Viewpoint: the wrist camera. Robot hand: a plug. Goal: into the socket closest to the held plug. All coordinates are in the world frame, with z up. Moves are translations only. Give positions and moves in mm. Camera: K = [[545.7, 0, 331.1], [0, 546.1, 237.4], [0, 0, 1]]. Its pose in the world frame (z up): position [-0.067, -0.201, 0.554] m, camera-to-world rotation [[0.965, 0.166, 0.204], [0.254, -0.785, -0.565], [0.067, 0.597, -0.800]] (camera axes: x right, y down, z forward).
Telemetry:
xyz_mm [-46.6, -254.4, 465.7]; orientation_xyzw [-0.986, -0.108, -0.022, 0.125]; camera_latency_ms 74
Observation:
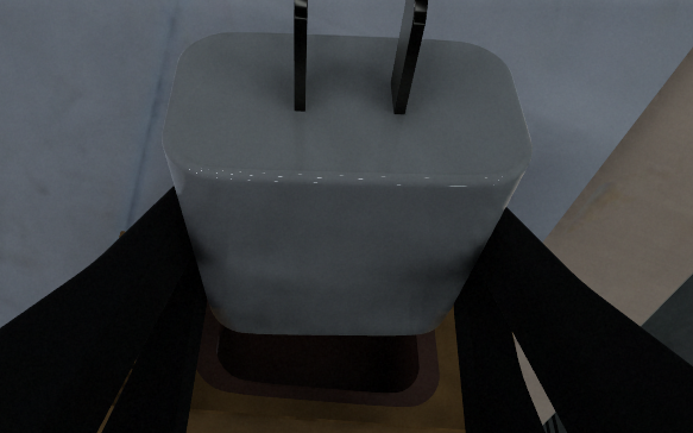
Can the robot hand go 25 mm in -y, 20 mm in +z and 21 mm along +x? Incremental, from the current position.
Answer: [21.0, -25.0, 20.0]

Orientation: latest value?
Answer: [-0.986, -0.108, -0.022, 0.125]
